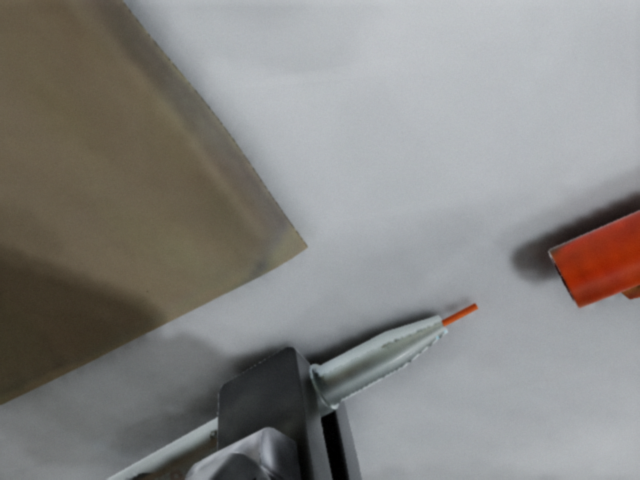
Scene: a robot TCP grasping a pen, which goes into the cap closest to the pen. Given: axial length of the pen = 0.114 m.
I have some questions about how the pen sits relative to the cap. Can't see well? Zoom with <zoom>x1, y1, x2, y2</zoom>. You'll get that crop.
<zoom>330, 80, 640, 390</zoom>
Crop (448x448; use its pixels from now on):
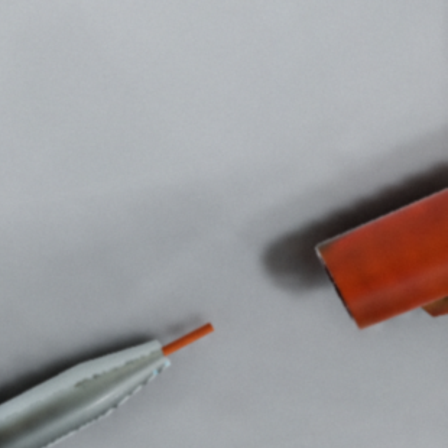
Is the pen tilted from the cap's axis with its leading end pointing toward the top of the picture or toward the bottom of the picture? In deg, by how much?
5 degrees up
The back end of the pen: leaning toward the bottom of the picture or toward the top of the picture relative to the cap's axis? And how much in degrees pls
5 degrees down
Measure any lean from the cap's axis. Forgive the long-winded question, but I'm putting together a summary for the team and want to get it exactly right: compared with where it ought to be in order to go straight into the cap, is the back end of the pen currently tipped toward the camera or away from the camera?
Toward
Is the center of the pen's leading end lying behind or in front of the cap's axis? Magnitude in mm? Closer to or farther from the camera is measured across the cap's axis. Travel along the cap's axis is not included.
Hard to tell from this view: somewhere between 12.0 mm in front and 8.0 mm behind. A closer look or another angle would help.
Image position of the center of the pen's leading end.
(212, 326)
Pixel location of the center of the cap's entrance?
(336, 287)
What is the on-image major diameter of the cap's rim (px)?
74
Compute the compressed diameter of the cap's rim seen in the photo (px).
3
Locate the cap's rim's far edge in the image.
(334, 288)
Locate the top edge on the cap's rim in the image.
(319, 255)
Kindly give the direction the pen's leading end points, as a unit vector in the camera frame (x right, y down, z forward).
[0.83, -0.51, -0.22]
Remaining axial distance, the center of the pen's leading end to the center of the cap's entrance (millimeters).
17.3 mm
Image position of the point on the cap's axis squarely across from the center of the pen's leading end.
(214, 338)
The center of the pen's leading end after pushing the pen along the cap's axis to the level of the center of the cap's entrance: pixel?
(329, 276)
